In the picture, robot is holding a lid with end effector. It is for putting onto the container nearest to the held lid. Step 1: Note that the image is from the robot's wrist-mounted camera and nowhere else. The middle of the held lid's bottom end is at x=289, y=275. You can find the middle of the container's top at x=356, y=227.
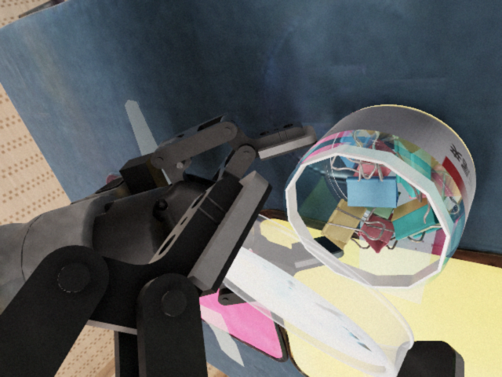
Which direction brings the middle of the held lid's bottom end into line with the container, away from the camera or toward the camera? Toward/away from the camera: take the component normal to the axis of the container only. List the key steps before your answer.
Leading end at x=289, y=275, container at x=356, y=227
Gap along the axis ≈ 64.6 mm
Pushed straight on, it lands at x=348, y=195
Its miss has a component of 22.2 px toward the camera
Scale that way ≈ 1.3 px/mm
Offset = 22.2 / 1.3 = 17.1 mm
=> away
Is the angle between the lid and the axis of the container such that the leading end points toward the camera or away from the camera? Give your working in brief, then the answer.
If it were straight, the lid would be seen about 58° from end-on
It's seen about 77° from end-on
Its rear end leans 77 - 58 = 19° away from the camera, so its leading end points toward the camera
=> toward
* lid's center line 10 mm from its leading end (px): x=277, y=295
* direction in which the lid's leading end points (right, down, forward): [0.55, -0.75, 0.37]
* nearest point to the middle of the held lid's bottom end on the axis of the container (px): x=302, y=311
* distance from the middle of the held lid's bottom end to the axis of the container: 21.5 mm
